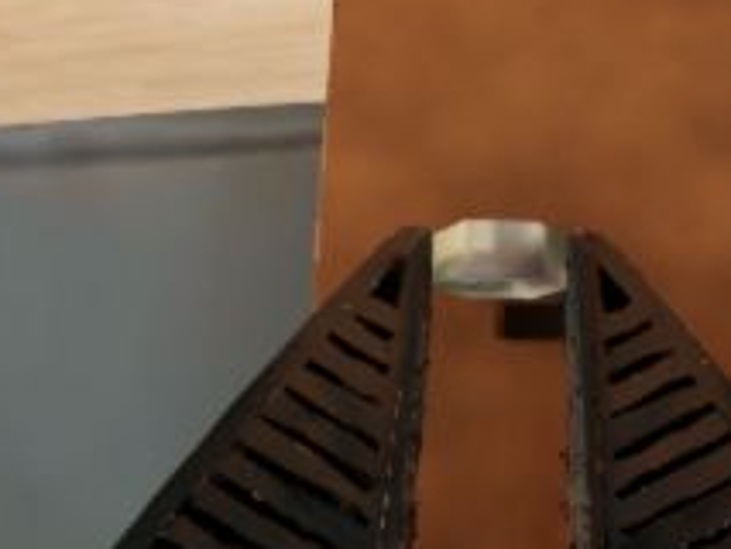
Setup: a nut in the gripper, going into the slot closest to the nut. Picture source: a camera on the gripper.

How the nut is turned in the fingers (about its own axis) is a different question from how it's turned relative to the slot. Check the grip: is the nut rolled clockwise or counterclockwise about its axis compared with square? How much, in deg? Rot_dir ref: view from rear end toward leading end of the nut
Counterclockwise, 0.5°
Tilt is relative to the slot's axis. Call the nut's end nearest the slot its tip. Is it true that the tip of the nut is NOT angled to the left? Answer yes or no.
no
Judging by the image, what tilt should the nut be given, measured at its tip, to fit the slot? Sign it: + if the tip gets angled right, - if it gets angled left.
10.7°
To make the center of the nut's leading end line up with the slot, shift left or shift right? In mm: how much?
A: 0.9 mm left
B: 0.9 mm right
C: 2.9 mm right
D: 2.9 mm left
B
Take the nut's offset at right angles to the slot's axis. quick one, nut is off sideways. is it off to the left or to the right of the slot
to the left
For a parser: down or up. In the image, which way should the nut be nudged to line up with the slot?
up
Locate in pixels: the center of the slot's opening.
[549, 315]
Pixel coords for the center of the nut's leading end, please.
[498, 273]
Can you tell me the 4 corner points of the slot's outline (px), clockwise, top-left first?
[496, 292], [604, 291], [604, 338], [494, 338]
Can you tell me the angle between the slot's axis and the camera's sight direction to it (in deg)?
14.4°
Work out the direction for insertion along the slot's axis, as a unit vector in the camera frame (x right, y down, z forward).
[0.20, 0.31, 0.93]
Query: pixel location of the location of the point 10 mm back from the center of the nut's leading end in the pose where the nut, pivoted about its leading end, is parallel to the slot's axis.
[480, 247]
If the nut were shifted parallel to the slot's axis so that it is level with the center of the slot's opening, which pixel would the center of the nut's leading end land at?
[543, 341]
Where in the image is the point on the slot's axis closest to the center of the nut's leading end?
[506, 240]
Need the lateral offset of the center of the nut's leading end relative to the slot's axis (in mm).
3.6 mm
